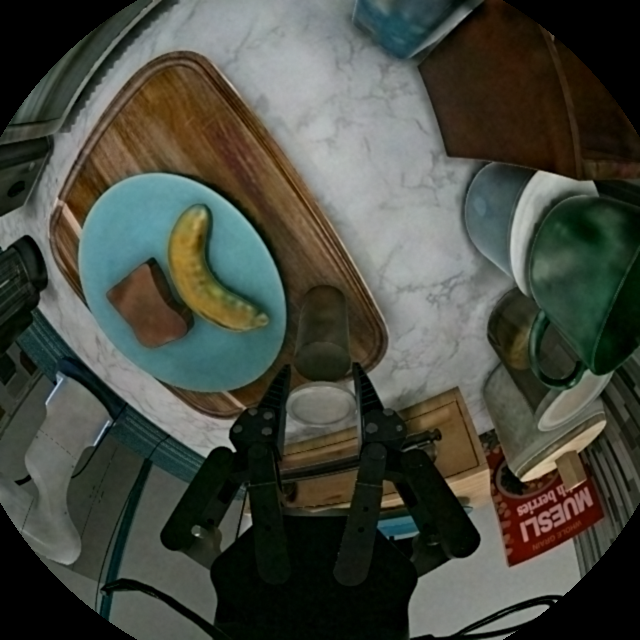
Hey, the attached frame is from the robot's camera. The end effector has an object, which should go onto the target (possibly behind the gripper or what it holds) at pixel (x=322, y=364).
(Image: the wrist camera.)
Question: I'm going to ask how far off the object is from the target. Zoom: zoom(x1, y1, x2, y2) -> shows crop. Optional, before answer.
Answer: zoom(250, 290, 390, 430)
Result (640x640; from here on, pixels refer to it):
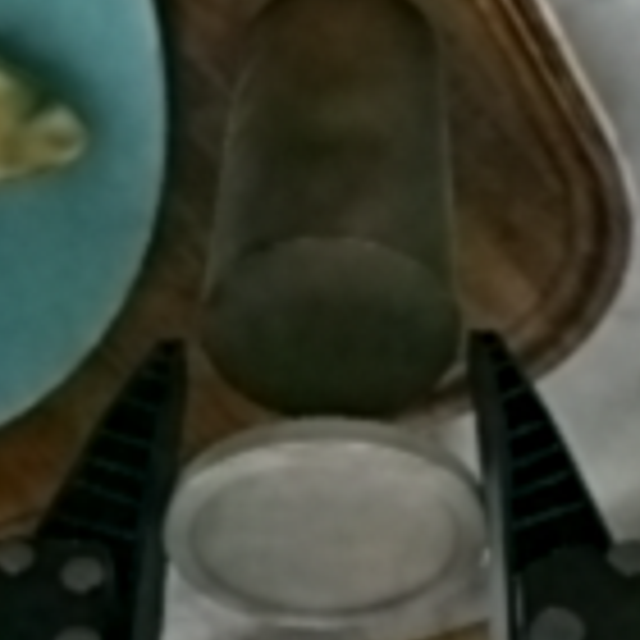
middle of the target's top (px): (329, 339)
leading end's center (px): (326, 517)
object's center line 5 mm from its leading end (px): (326, 548)
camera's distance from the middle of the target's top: 17.1 cm
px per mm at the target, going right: 6.8
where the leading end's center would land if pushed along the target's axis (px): (332, 361)
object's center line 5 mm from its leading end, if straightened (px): (325, 548)

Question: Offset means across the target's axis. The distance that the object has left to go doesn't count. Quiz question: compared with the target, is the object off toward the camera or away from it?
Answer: Away from it

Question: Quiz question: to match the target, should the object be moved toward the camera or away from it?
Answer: Toward it

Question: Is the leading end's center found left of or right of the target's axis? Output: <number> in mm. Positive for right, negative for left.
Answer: +1
